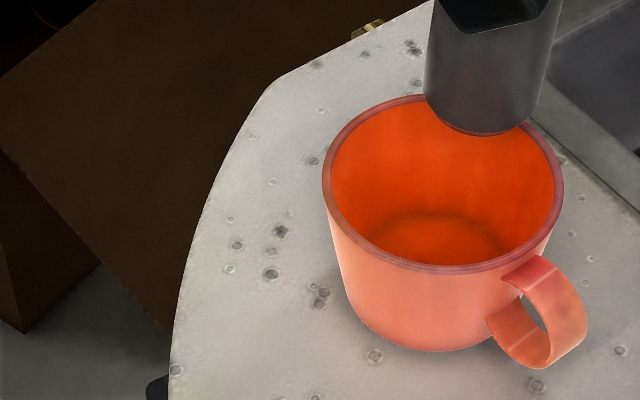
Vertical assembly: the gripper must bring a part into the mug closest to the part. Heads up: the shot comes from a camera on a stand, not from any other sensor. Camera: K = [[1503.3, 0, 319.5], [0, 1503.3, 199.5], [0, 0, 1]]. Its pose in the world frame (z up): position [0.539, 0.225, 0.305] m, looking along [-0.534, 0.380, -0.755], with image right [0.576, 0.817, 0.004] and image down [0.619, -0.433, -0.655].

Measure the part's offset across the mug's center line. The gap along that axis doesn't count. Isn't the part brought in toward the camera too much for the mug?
No
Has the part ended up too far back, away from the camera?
Yes
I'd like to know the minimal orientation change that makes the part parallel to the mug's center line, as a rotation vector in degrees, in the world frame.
[1, -4, 0]
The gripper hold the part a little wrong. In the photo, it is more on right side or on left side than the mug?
Right side
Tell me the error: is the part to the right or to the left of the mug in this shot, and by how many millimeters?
To the right, 6.3 millimeters
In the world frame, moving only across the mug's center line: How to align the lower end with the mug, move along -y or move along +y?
-y
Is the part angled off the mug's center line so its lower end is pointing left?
Yes
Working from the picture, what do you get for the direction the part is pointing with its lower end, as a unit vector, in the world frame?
[-0.06, -0.02, -1.00]
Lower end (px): (477, 100)
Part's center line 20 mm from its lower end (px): (489, 41)
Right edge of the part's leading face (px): (529, 107)
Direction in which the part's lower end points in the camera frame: [-0.06, 0.62, 0.78]
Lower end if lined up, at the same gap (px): (444, 160)
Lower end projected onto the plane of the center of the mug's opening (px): (475, 117)
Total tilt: 4°
